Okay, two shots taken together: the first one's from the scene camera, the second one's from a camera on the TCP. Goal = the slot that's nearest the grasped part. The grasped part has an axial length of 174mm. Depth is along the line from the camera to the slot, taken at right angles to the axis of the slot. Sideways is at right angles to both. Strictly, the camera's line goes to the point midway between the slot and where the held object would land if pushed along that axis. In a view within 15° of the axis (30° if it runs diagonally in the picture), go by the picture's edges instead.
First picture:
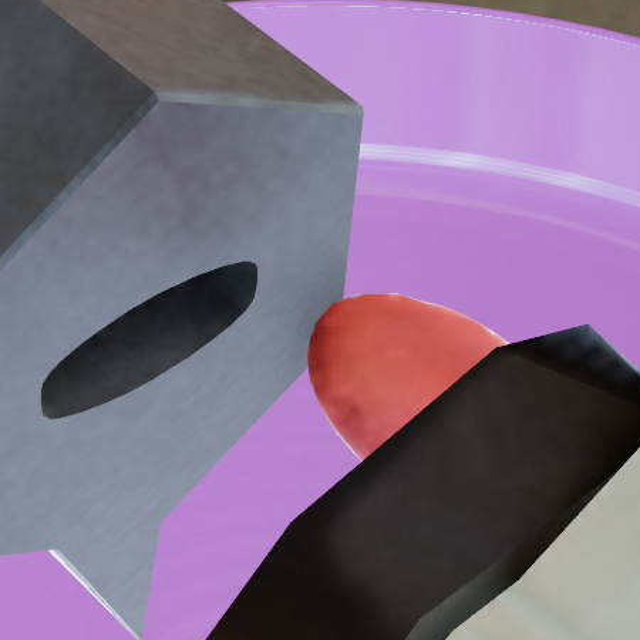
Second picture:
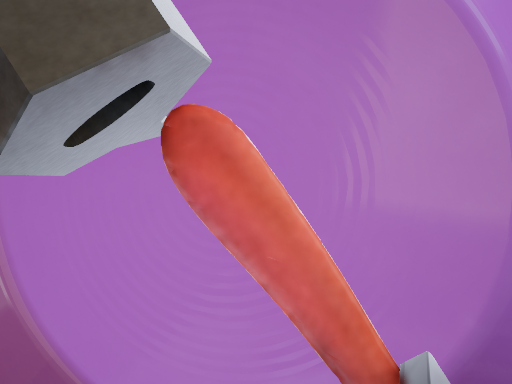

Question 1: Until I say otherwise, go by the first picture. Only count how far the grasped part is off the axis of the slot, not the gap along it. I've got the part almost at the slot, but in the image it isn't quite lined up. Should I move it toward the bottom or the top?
bottom

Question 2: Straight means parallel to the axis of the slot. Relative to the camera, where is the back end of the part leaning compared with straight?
Away from the camera

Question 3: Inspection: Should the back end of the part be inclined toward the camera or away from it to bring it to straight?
The back end should be inclined 5° toward the camera.

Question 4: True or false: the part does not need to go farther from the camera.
True

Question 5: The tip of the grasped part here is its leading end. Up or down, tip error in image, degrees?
Up 3°

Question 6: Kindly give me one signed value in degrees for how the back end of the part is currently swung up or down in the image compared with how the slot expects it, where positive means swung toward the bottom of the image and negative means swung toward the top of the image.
+3°

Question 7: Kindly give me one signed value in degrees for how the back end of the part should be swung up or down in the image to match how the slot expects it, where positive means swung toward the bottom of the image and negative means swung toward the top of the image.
-3°
